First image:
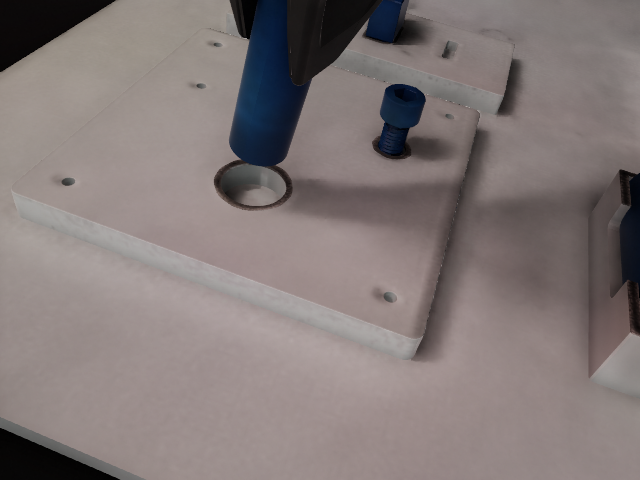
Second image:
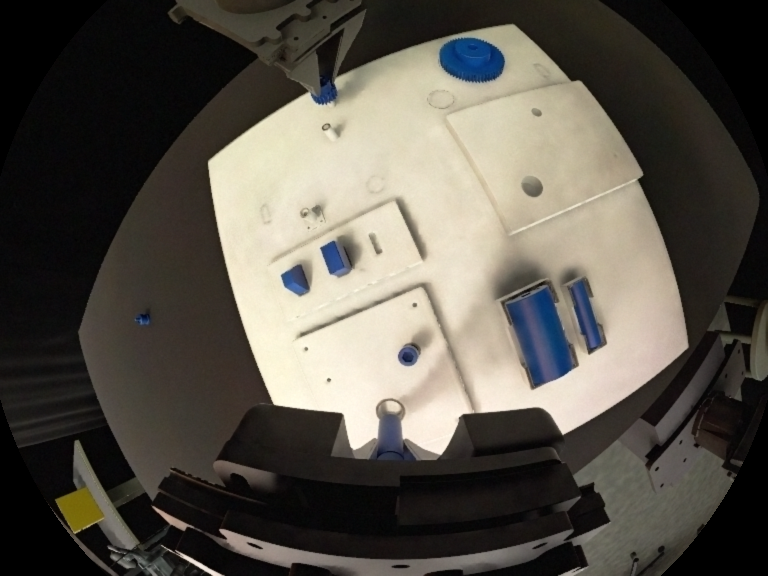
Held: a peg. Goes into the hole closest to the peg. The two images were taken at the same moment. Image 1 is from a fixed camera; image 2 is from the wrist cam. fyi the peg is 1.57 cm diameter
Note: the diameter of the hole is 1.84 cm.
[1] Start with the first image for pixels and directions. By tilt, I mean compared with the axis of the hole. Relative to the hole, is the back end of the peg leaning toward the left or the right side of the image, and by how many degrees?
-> Toward the right side, 7.1 degrees
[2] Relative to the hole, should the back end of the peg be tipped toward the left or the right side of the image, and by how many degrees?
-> Toward the left side, 7.1 degrees
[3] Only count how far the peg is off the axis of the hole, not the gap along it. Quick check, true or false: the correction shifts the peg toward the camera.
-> False
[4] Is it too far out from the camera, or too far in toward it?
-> Too far in toward the camera, 3 mm.
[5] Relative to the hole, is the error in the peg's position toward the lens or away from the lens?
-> Toward the lens
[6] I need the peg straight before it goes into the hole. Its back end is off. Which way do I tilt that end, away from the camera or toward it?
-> Away from the camera.
